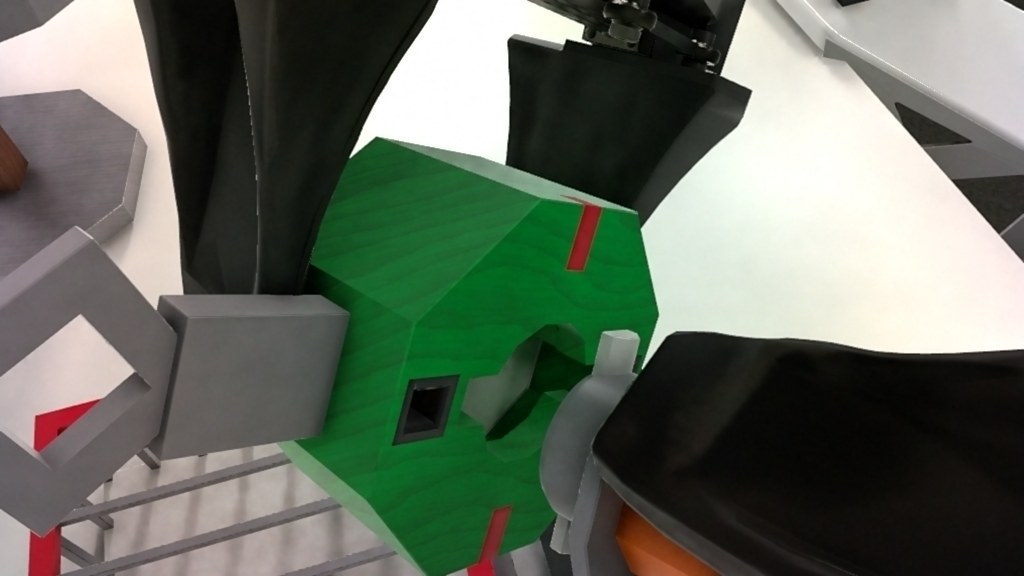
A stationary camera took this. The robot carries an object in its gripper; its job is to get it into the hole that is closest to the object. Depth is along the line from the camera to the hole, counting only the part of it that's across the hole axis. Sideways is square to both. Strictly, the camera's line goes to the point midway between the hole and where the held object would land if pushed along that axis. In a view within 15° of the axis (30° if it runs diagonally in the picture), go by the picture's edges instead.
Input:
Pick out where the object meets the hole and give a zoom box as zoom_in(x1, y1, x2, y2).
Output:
zoom_in(250, 130, 670, 550)
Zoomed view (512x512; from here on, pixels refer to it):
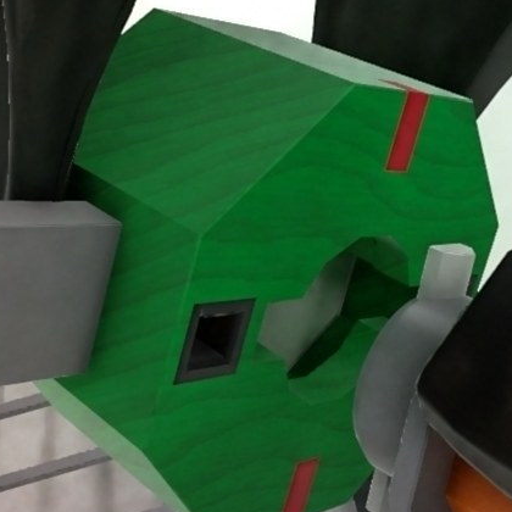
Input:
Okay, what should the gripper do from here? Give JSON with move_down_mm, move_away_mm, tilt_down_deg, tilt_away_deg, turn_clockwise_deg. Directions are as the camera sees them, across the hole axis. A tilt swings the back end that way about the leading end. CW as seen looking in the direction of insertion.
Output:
{"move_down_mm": -2.4, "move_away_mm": 4.9, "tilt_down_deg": 4, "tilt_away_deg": 1, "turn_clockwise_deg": 0}
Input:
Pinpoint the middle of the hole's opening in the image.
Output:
(349, 320)
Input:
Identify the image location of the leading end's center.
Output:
(404, 373)
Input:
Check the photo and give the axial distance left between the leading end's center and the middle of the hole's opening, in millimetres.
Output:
14
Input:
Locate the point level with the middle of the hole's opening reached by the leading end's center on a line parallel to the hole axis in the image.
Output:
(324, 326)
